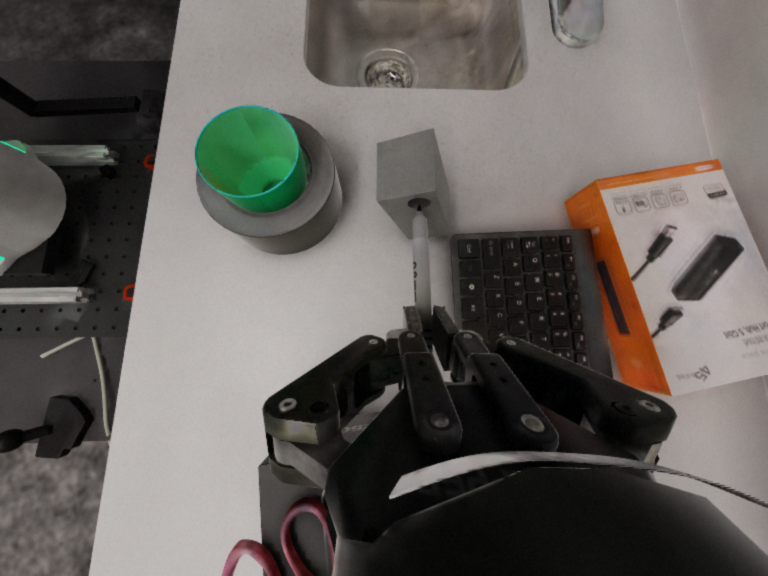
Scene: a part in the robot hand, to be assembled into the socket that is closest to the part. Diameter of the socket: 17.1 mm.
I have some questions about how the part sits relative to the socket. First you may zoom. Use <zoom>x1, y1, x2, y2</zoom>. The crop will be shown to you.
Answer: <zoom>380, 160, 480, 260</zoom>
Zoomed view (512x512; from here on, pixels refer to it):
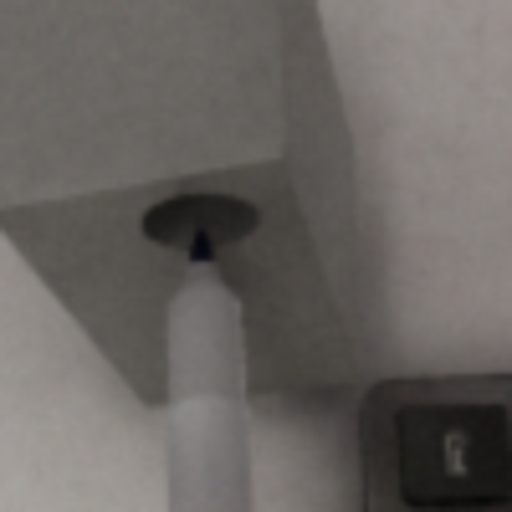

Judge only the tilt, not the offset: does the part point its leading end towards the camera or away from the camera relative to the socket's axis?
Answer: Away

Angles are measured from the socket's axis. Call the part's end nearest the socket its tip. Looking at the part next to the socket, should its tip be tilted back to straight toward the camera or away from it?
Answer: Its tip should be tilted back toward the camera.
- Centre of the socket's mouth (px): [200, 222]
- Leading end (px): [200, 228]
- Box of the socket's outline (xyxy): [141, 193, 259, 249]
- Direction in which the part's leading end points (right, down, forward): [0.00, -0.96, 0.28]
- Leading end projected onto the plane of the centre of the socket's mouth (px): [200, 221]
